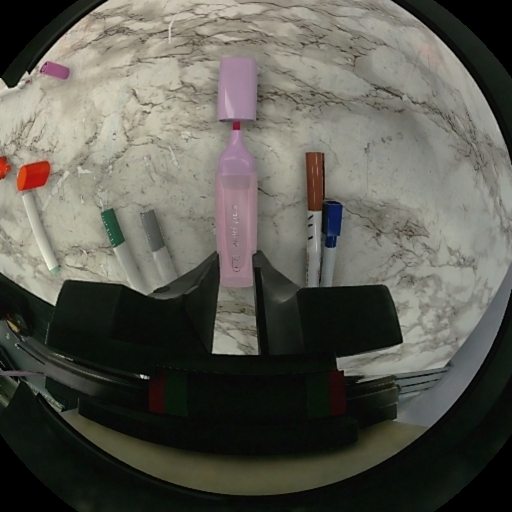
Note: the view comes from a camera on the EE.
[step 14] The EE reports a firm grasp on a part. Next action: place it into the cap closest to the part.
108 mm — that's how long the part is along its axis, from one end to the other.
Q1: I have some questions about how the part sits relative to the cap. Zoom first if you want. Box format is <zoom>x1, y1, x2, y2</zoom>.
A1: <zoom>200, 90, 300, 190</zoom>
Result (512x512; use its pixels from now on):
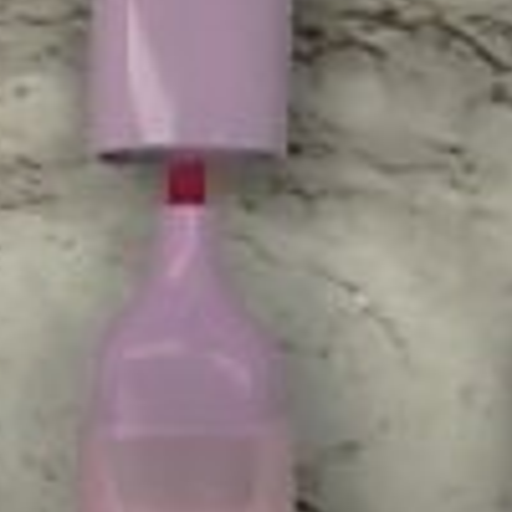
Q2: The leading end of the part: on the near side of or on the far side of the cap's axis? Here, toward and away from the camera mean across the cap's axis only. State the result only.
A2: Near side
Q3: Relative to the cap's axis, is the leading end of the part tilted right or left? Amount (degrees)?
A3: 0°
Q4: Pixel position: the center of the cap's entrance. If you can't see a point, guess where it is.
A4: (187, 156)
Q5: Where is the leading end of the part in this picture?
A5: (187, 159)
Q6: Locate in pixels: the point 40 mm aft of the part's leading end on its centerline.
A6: (185, 499)
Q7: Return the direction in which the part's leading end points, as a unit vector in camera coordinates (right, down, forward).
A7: [0.02, -0.88, -0.47]
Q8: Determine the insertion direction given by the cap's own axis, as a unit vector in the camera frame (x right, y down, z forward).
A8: [0.03, -0.89, -0.46]
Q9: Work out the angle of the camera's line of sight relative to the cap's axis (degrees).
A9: 81°
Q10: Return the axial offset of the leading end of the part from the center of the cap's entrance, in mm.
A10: 3 mm
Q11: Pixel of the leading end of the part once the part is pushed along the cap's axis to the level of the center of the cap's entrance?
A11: (188, 138)
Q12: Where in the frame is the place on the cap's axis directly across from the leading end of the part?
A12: (187, 175)
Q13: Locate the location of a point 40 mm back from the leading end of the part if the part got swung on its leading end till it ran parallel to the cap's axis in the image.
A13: (182, 500)
